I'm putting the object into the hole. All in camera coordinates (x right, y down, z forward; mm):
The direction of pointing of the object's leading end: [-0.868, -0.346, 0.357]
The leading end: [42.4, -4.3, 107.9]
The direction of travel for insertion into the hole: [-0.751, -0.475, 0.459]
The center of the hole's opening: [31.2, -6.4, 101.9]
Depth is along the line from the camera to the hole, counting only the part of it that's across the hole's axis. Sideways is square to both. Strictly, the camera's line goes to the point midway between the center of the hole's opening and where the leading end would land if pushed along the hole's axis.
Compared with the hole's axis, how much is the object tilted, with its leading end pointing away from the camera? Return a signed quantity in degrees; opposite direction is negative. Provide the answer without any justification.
-8.1

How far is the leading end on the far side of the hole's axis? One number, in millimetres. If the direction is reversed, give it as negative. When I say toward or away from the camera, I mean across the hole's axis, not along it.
+11

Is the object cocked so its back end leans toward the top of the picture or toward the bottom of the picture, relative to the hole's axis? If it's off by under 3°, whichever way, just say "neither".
up
